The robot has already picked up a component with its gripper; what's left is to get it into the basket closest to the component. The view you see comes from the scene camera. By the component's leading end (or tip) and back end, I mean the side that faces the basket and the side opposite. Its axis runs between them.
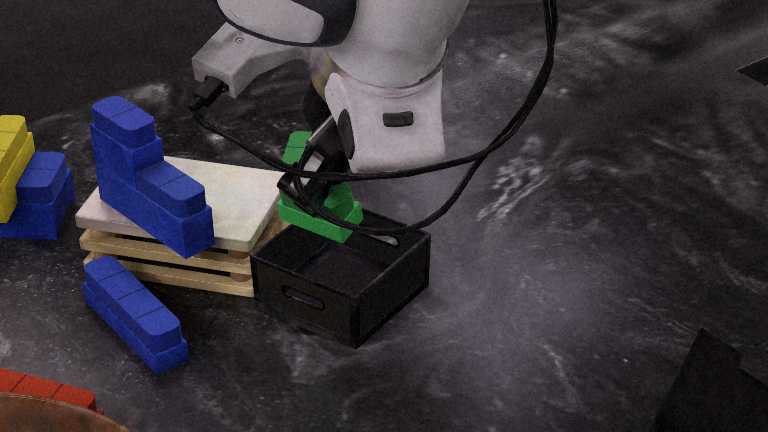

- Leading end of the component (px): (321,219)
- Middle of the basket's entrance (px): (341,244)
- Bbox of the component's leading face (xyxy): [280, 195, 363, 243]
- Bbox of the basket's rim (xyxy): [253, 196, 427, 296]
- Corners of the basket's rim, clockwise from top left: (253,255), (328,196), (427,233), (355,296)
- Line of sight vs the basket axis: 55°
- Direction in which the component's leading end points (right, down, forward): [0.14, 0.69, 0.71]
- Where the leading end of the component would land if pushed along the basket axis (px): (323,255)
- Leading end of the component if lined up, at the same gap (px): (339,207)

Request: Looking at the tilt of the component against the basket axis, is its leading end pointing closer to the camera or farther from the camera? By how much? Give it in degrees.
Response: 12° farther

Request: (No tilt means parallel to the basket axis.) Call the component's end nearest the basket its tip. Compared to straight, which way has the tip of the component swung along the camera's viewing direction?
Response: Away from the camera

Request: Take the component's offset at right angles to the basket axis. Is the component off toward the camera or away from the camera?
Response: toward the camera

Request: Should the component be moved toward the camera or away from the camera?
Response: away from the camera

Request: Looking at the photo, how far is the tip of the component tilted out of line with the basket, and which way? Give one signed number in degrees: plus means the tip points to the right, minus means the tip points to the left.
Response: 8°
